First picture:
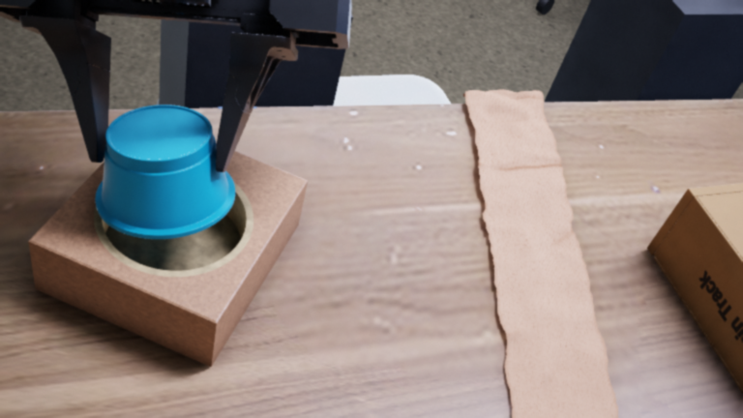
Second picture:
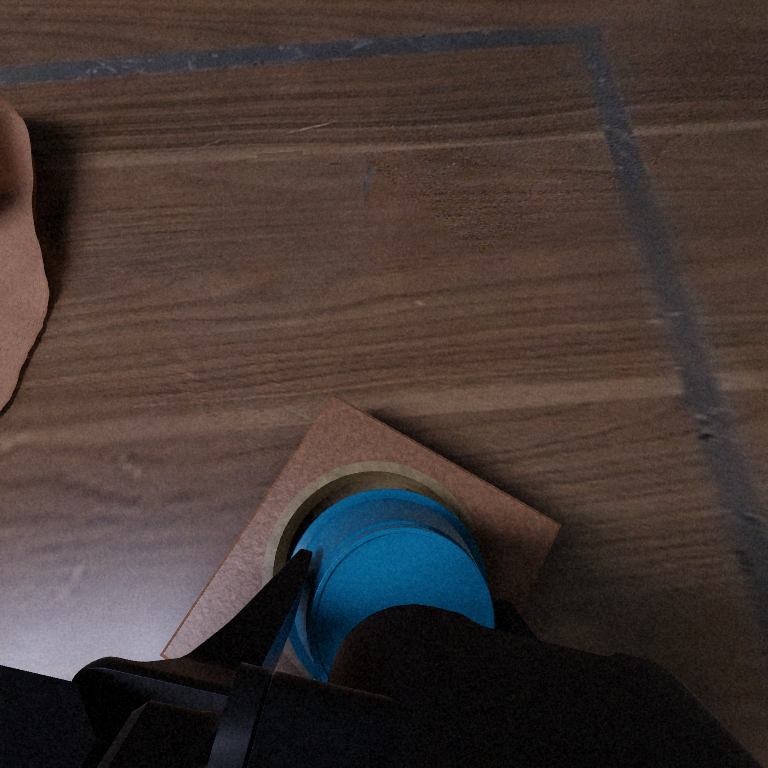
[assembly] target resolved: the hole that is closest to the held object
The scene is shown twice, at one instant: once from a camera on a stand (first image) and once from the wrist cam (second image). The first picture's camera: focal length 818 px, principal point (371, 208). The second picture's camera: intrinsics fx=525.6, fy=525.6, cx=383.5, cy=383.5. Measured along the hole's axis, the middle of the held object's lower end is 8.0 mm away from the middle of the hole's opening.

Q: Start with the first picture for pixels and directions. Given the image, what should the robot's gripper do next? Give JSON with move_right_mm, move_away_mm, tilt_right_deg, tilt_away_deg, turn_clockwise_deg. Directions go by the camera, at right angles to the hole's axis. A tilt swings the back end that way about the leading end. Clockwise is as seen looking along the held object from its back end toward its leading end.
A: {"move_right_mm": 5.3, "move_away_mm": -7.1, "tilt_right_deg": 7, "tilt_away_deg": -10, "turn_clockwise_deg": 0}
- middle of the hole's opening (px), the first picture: (175, 215)
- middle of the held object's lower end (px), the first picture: (166, 195)
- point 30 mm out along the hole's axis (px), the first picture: (177, 177)
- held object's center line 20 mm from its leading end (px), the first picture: (163, 166)
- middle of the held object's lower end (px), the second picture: (387, 592)
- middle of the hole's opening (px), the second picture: (374, 571)
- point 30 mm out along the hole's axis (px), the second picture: (372, 570)
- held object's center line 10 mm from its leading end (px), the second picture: (390, 598)
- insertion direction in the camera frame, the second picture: [0.00, 0.35, 0.94]
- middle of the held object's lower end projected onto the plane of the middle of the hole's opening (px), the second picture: (386, 592)
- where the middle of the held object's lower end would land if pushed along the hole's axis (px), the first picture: (166, 205)
